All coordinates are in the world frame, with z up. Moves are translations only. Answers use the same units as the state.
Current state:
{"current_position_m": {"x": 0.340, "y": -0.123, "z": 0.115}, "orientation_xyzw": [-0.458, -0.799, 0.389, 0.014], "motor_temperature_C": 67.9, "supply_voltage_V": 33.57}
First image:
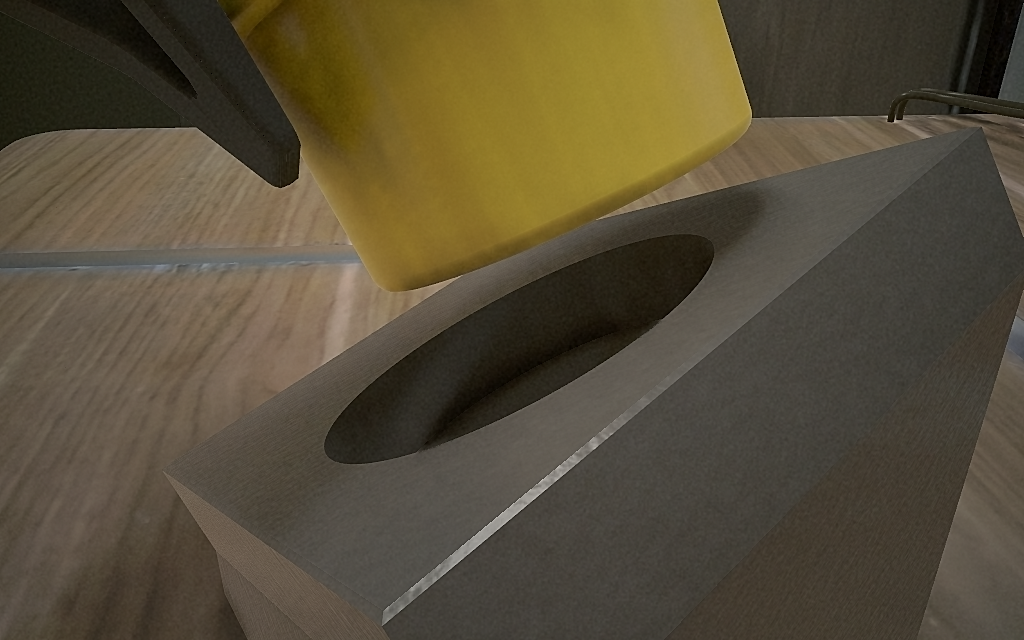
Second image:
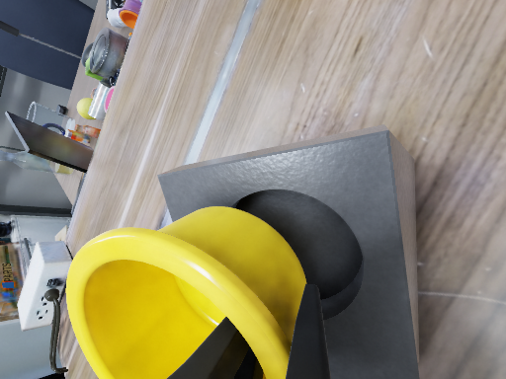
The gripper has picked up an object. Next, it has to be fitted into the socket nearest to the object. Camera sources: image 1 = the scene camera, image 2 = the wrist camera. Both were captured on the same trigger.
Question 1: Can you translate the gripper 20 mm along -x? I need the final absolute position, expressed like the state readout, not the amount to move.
{"x": 0.320, "y": -0.123, "z": 0.115}
